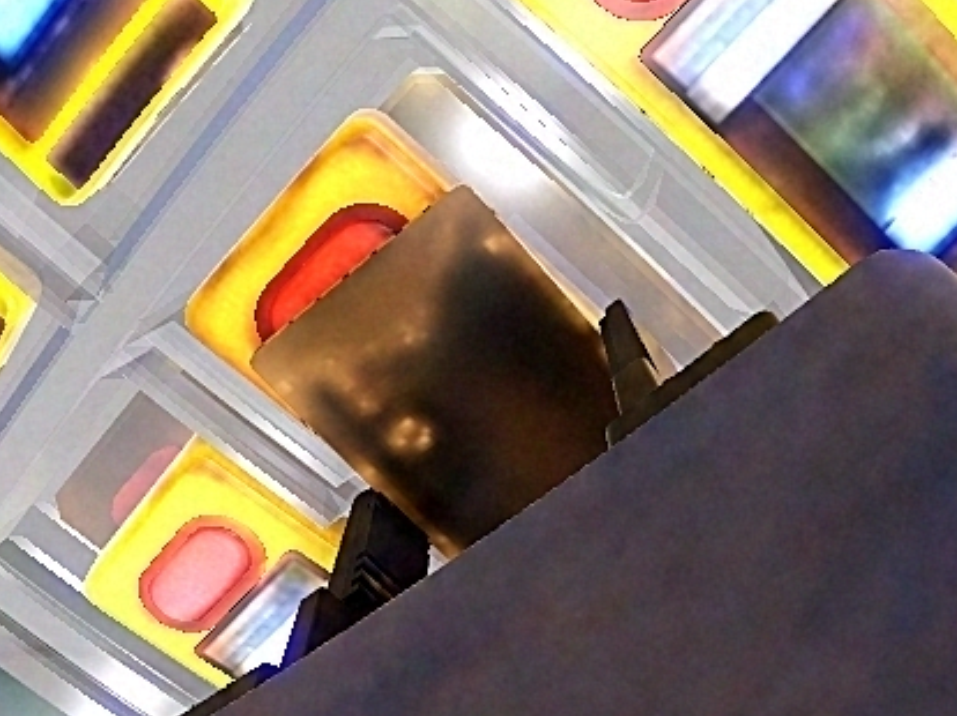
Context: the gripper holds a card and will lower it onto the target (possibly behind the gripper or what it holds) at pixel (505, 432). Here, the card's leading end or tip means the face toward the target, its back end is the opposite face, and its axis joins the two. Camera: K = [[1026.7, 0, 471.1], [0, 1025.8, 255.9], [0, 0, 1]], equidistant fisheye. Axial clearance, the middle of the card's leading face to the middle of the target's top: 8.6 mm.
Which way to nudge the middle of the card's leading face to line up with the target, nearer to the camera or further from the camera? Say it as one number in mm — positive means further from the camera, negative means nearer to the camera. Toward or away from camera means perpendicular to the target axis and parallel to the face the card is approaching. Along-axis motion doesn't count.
4.5

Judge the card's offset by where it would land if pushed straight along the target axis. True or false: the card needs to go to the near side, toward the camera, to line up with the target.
False

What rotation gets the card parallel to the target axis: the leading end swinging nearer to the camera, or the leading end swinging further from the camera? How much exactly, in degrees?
0°

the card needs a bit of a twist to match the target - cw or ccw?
ccw

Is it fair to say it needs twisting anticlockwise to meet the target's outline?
Yes
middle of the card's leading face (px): (504, 433)
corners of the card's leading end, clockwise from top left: (246, 357), (464, 176), (745, 498), (535, 634)
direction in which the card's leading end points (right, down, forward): [0.03, -0.34, 0.94]
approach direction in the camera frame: [0.05, -0.34, 0.94]
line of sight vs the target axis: 30°
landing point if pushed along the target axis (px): (505, 412)
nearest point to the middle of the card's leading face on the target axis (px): (505, 453)
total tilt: 1°
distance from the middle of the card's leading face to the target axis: 4.5 mm
